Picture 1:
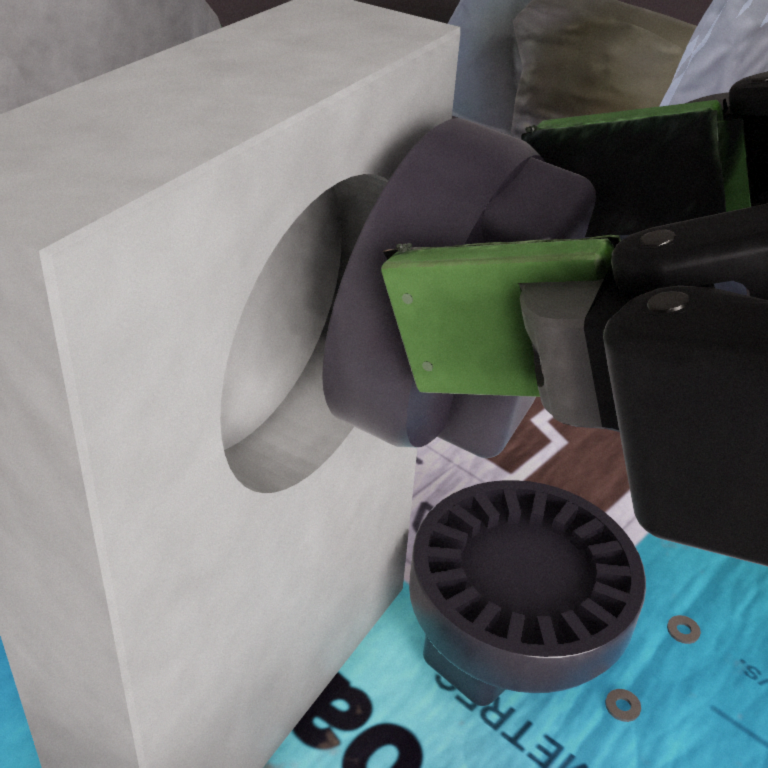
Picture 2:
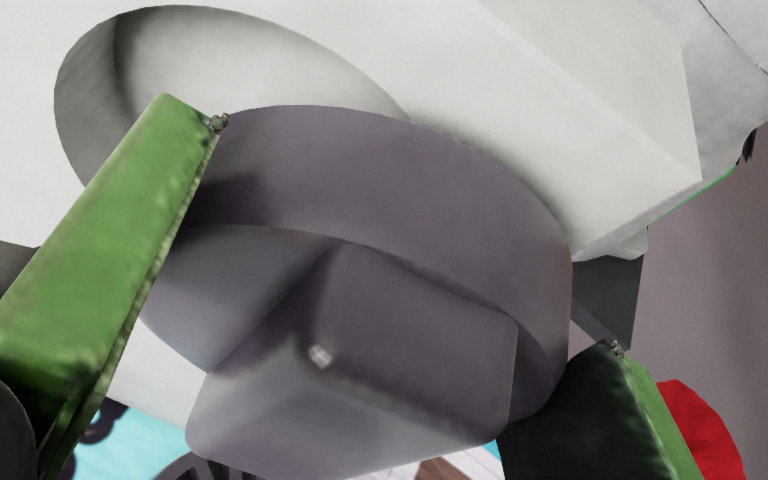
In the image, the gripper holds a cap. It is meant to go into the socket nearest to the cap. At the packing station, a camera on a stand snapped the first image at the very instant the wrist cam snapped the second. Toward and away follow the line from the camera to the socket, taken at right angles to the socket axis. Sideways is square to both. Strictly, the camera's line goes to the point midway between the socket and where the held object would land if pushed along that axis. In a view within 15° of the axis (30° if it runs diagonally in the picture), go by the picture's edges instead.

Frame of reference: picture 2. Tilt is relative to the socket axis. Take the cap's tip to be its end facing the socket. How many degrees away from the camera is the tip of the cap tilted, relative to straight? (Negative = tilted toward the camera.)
-6°
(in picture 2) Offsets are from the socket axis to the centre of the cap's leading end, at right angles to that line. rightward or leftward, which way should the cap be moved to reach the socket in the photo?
leftward
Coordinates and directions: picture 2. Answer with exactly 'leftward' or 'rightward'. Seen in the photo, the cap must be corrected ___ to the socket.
leftward
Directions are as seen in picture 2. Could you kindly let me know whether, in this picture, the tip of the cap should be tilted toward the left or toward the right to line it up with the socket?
The tip should be tilted toward the right.
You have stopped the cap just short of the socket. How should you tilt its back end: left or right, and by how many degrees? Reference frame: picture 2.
Left, 2°
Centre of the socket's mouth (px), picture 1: [328, 339]
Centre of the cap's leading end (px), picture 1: [404, 273]
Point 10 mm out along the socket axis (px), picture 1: [373, 357]
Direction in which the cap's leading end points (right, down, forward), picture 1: [-0.87, -0.40, 0.28]
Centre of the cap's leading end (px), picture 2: [361, 256]
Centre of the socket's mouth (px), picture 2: [250, 193]
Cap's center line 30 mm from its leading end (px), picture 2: [304, 451]
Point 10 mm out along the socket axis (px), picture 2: [226, 240]
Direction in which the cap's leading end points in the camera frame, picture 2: [0.22, -0.81, 0.55]
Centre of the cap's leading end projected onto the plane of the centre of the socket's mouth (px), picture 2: [369, 229]
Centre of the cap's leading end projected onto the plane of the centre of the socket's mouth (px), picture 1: [381, 265]
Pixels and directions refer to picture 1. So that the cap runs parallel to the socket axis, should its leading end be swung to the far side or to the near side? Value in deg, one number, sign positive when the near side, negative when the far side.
-6
